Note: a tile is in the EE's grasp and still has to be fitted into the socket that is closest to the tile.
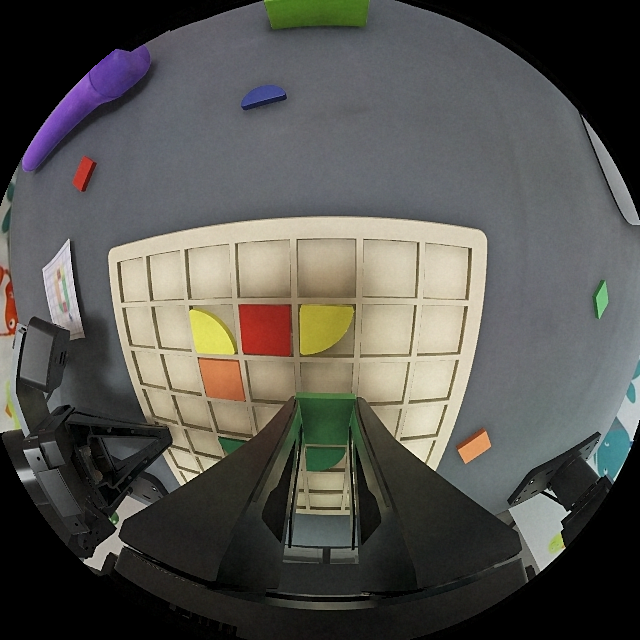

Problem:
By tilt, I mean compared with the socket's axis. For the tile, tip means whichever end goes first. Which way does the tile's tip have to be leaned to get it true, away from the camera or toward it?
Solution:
Toward
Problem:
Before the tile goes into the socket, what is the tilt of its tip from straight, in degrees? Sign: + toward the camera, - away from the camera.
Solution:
-4°
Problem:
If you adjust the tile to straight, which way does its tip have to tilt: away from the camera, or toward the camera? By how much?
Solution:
Toward the camera, 4 degrees
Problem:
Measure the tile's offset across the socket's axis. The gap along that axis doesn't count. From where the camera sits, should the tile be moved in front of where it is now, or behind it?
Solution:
in front
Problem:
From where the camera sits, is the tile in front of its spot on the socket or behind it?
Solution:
behind
